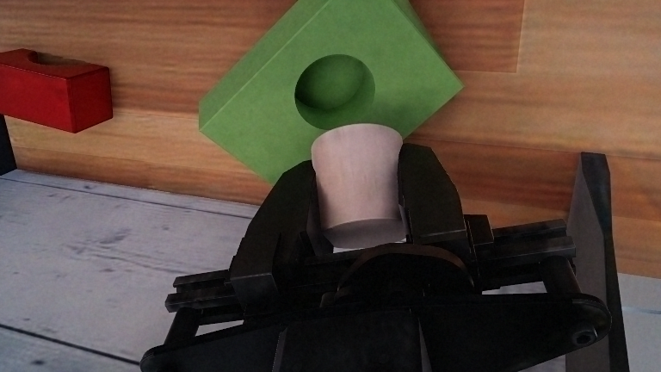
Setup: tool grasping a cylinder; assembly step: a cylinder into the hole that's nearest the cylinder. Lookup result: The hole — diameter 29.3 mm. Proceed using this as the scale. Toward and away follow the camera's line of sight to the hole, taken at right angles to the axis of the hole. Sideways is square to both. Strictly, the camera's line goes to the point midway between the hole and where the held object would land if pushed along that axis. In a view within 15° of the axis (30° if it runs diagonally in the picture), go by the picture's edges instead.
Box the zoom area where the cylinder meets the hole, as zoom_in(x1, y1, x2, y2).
zoom_in(130, 0, 450, 320)
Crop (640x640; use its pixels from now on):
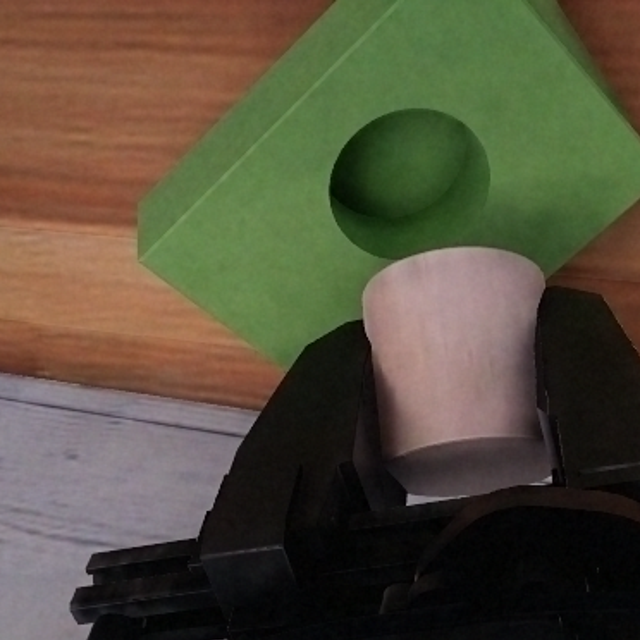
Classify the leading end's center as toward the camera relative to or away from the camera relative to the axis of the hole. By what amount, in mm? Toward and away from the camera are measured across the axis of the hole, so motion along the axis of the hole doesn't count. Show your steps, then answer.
Leading end at (452, 289), hole at (410, 187)
Gap along the axis ≈ 32.1 mm
Pushed straight in, it lands at (411, 200)
Its miss has a component of 12.1 px away from the camera
Scale that way ≈ 4.99 px/mm
Offset = 12.1 / 4.99 = 2.4 mm
Final answer: Away, 2.4 mm
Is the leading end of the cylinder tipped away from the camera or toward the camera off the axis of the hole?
Toward
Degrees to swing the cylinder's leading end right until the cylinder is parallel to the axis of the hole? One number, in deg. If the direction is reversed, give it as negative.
-17
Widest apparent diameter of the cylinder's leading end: 182 px
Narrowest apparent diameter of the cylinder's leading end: 81 px
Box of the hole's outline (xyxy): [329, 108, 490, 260]
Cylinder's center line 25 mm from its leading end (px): (469, 442)
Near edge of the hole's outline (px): (377, 117)
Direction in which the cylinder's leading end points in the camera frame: [-0.08, -0.92, 0.38]
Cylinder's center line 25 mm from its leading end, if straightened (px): (495, 381)
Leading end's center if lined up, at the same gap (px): (452, 275)
